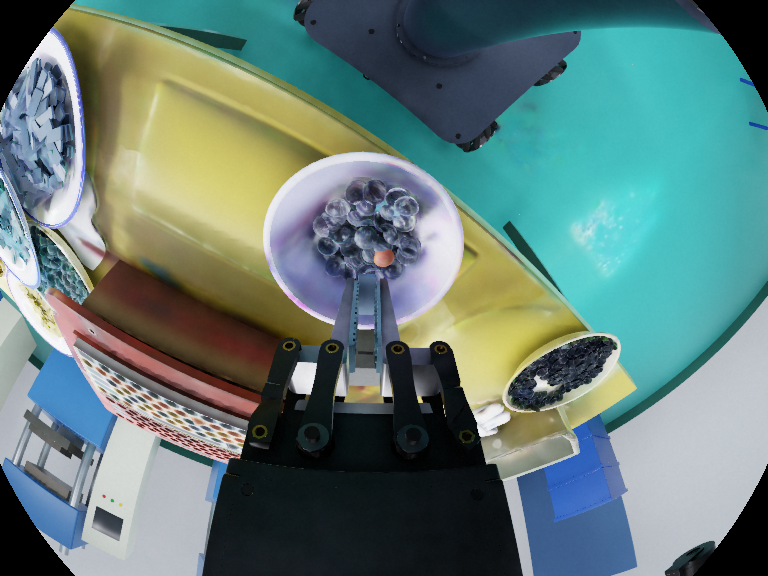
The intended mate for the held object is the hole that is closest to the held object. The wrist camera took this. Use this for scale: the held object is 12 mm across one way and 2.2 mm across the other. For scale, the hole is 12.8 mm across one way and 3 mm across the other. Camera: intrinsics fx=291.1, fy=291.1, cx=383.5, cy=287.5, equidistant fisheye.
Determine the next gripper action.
Swing the held object's back end 3° right, pivoting on its leading end. Shift the held object 3 mm right and 4 mm towards the camera. Then guide it straight in.
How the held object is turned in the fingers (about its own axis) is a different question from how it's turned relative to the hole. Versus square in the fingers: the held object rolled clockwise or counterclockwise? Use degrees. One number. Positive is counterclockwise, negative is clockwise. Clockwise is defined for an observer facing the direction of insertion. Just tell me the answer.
2
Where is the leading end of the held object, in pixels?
[366, 314]
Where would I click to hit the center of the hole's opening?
[365, 352]
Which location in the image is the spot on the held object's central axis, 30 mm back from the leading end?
[367, 280]
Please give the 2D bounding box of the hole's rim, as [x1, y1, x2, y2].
[357, 351, 373, 354]
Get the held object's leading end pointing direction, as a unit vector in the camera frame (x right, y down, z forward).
[-0.06, 0.78, 0.62]
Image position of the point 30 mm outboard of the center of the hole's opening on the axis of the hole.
[368, 328]
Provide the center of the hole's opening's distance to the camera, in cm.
23.6 cm
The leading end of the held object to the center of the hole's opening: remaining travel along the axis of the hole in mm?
40 mm
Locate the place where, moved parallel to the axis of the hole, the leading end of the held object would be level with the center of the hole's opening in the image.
[362, 348]
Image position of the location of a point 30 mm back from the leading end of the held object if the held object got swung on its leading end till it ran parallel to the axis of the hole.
[369, 281]
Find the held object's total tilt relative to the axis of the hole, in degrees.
3°
